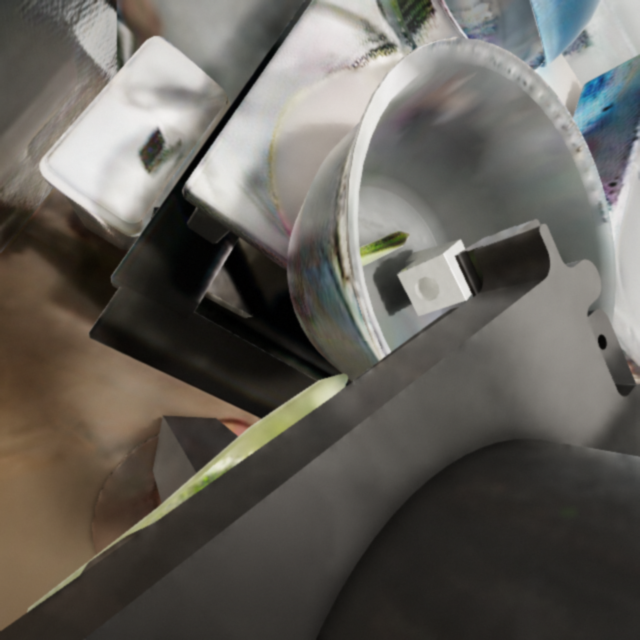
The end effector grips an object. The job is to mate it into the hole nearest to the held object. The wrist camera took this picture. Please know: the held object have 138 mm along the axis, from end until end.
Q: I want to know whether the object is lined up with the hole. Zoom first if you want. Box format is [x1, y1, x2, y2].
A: [240, 240, 500, 500]
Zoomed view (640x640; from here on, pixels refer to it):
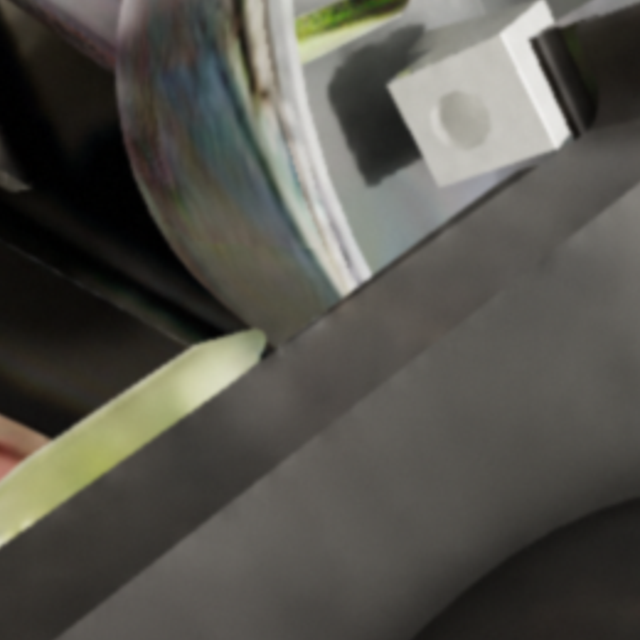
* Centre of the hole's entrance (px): [460, 121]
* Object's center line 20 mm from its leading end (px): [197, 390]
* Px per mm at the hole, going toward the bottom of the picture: 3.1
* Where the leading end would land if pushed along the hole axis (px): [463, 134]
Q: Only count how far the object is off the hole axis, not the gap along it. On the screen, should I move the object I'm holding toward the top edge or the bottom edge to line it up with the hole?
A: top
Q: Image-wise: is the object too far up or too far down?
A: Too far down
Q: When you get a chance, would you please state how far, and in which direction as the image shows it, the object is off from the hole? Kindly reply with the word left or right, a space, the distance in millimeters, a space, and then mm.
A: right 1.6 mm
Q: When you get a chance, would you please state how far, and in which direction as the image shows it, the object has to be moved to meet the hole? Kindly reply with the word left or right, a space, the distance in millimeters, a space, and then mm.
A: left 1.6 mm
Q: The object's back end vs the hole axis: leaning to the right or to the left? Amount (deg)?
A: 4 degrees left
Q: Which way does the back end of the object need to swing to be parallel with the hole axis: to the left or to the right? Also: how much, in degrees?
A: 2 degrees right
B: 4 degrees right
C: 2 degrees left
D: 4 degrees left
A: B
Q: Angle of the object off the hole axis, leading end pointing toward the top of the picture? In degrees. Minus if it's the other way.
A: 1
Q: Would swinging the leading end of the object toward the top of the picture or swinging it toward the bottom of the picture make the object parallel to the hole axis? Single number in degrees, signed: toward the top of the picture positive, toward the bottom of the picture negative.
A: -1
